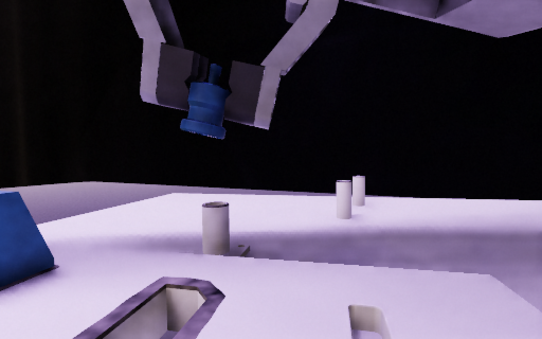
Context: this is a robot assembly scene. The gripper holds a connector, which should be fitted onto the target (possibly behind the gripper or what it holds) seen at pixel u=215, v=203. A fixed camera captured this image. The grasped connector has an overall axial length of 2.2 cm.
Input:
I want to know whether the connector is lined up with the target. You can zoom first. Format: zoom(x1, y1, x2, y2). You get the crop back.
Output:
zoom(90, 40, 280, 230)
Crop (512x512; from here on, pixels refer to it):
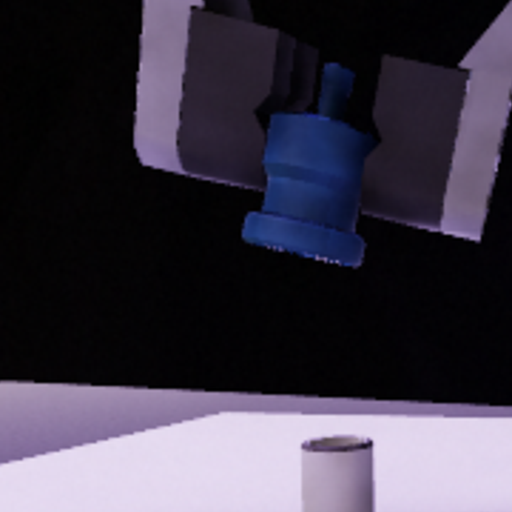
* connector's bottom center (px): (302, 254)
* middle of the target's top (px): (337, 440)
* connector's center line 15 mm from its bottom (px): (328, 126)
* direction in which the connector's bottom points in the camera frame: [-0.22, 0.98, 0.05]
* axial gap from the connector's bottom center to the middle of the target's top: 21.5 mm
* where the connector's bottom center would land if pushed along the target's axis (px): (305, 438)
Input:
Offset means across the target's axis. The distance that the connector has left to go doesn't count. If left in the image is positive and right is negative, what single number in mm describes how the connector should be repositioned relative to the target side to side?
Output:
-3.6 mm
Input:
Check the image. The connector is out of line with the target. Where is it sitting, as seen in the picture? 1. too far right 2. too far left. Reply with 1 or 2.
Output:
2
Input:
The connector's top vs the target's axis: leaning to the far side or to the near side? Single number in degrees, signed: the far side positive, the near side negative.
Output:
-3
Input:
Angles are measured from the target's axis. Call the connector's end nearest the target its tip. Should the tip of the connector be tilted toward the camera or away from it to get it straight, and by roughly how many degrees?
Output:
Toward the camera, 3°
